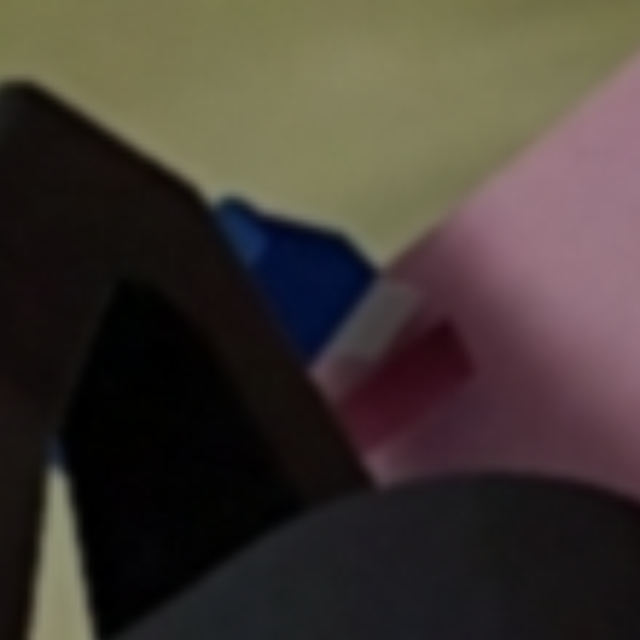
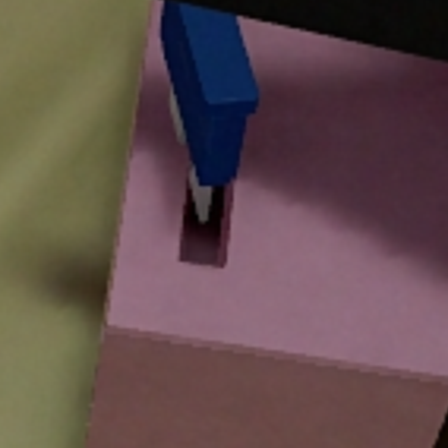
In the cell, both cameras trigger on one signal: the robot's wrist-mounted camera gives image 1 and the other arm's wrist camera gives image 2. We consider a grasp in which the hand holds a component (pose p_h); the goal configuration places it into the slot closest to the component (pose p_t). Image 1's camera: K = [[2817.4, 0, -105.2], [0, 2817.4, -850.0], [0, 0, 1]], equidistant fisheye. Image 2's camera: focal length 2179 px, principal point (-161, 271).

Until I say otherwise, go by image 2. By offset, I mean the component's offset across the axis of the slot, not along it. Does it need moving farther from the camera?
No.
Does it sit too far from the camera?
Yes.
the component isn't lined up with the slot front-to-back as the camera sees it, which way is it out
back, away from the camera
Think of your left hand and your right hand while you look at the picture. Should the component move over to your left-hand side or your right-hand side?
It should move over to the right-hand side.
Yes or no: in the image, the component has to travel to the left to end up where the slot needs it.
No
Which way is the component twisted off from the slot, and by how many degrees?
Counterclockwise, 17°
